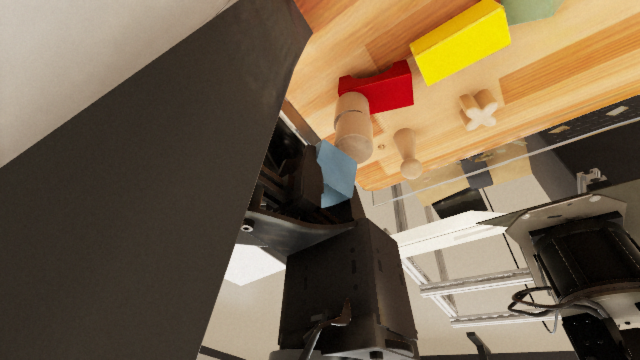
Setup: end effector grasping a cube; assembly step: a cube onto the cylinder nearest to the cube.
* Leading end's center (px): (327, 159)
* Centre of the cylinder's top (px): (353, 150)
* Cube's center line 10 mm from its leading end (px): (324, 171)
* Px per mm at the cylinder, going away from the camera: 1.1
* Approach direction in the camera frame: [0.10, -0.71, 0.70]
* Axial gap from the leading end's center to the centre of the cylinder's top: 15.6 mm
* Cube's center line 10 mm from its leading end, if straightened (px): (325, 169)
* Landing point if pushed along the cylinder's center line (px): (328, 145)
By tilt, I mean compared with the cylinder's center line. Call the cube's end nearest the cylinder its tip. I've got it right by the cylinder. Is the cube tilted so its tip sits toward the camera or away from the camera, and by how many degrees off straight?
Tip toward the camera, 10.7°
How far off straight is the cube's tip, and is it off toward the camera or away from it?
10.7°, toward the camera
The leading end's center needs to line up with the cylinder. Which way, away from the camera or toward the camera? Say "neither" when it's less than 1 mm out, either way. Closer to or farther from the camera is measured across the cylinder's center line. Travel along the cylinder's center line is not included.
Away
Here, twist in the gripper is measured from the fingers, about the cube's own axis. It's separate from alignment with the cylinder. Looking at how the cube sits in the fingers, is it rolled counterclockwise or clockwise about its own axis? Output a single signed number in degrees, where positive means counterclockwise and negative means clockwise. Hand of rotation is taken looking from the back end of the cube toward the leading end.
10.4
